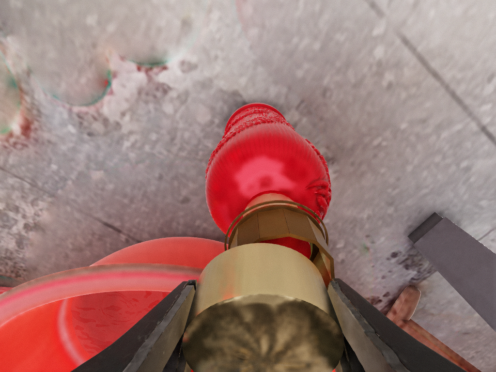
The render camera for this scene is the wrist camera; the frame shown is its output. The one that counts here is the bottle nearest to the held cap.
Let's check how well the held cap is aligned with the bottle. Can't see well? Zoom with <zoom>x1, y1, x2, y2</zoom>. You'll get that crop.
<zoom>130, 132, 370, 372</zoom>
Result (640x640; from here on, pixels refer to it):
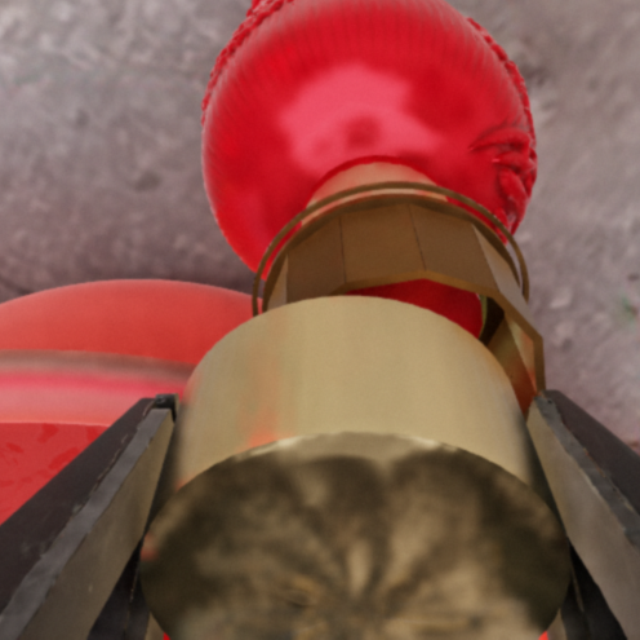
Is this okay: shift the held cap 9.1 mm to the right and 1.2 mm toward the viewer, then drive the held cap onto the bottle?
Yes. It's already straight, so go ahead.
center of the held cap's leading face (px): (347, 429)
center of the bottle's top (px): (406, 388)
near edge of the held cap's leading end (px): (327, 293)
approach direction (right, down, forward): [-0.01, -0.42, 0.91]
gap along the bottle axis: 5.3 mm
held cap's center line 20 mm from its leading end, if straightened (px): (356, 569)
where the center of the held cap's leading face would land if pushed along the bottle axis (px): (345, 401)
